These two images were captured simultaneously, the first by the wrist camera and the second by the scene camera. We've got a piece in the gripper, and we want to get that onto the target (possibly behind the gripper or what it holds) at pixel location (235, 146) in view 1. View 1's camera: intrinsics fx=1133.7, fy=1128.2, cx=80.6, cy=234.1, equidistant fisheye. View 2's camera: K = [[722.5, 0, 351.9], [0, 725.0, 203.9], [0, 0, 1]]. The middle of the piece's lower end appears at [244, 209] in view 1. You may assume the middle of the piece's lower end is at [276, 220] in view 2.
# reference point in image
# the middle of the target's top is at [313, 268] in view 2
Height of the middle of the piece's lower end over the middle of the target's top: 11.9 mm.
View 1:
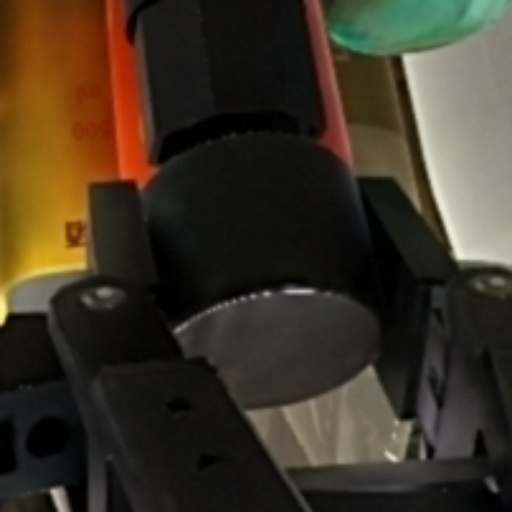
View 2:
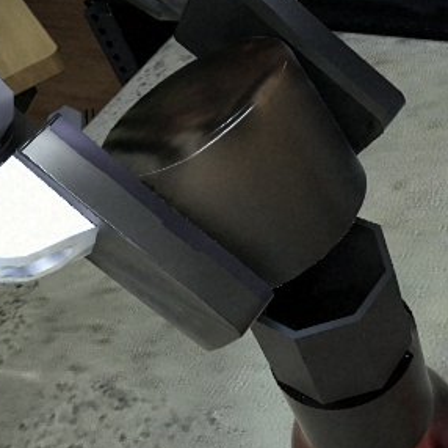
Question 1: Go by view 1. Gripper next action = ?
Tilt the piece's rear end 2° left and 18° away from the camera, pivoting on its leading end. Move the piece 3.8 mm away from the camera. Then push it straight on.
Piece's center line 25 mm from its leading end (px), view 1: [270, 352]
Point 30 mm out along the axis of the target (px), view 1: [261, 332]
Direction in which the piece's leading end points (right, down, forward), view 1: [-0.06, -0.79, 0.61]
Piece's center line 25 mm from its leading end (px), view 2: [189, 101]
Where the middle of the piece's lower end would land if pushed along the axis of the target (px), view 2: [294, 265]
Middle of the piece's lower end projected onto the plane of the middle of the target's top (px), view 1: [234, 136]
